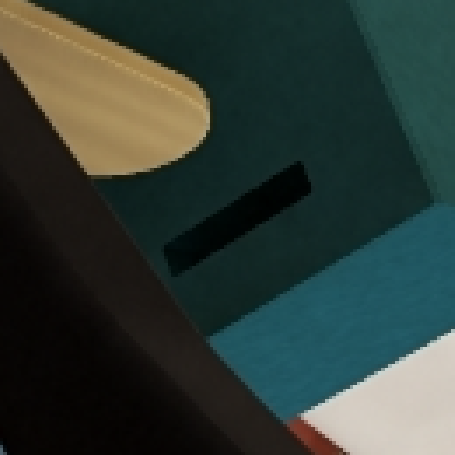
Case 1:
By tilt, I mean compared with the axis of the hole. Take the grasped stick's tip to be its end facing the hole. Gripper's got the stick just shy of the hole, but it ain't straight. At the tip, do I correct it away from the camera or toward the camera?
Away
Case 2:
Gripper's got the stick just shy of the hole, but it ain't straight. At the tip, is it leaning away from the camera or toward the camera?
Toward
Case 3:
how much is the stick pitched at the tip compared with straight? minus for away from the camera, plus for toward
+6.9°
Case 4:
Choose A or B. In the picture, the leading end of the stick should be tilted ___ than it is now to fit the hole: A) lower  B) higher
B
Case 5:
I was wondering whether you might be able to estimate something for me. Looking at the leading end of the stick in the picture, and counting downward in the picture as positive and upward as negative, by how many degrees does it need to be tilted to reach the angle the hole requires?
-7.1°
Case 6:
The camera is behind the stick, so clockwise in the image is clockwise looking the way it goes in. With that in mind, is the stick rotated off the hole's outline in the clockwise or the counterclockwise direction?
It's rotated off in the clockwise direction.
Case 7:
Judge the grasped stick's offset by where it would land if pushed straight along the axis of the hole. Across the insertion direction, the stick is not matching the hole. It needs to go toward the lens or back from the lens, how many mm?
Back from the lens, 1 mm.
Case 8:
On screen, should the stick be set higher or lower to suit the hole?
lower
